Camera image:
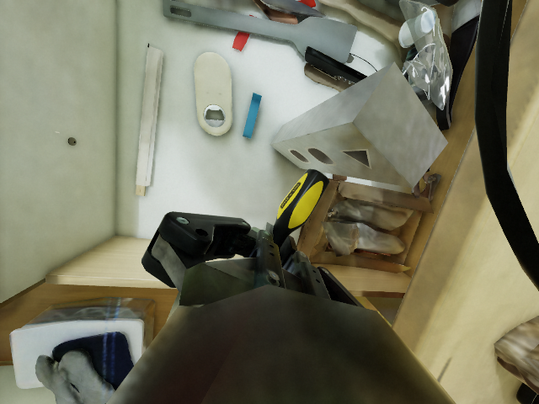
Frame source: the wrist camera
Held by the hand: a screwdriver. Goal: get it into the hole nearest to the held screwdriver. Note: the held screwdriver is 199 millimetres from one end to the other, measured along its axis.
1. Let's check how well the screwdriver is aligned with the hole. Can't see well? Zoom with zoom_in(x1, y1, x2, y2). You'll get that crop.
zoom_in(250, 130, 390, 270)
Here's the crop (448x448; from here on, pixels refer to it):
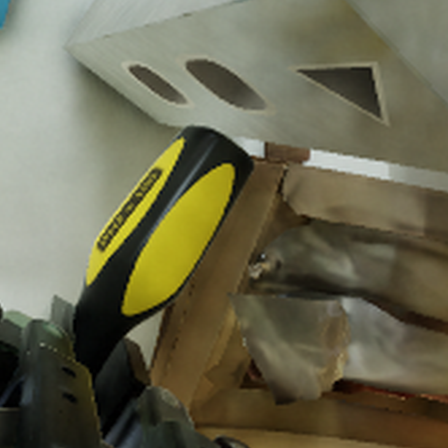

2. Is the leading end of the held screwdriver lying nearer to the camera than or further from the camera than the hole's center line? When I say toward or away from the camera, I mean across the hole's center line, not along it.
nearer

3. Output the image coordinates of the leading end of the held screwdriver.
[224, 139]

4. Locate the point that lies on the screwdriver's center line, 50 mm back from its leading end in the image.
[129, 277]

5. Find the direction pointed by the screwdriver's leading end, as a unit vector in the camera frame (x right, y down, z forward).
[0.55, -0.83, -0.10]

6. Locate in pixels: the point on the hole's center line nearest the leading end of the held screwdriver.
[193, 130]

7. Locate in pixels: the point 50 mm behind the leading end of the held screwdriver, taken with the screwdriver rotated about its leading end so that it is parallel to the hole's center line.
[127, 276]

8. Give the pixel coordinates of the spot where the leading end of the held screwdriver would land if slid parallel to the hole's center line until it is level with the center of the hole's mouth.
[258, 89]

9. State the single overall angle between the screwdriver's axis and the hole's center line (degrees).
1°
